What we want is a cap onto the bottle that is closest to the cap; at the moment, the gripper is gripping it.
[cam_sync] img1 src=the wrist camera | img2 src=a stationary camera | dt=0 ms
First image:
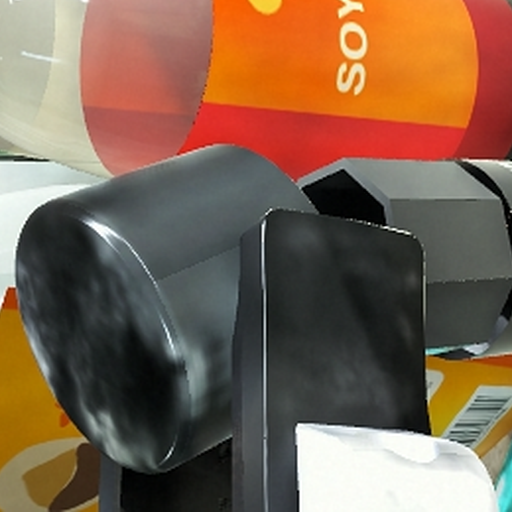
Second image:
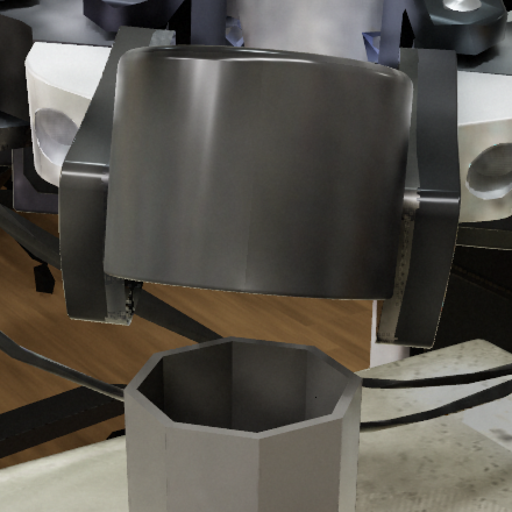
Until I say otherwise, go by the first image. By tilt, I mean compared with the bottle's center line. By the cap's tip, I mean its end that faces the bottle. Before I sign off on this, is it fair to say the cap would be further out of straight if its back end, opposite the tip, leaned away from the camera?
No
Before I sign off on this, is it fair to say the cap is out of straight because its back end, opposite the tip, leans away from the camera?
No
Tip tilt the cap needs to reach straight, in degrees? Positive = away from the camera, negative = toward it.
-4°
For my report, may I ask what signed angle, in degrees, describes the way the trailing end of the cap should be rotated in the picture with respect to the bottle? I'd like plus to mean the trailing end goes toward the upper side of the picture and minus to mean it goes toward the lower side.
+18°
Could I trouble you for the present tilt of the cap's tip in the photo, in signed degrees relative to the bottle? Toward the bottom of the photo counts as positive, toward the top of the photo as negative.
-18°
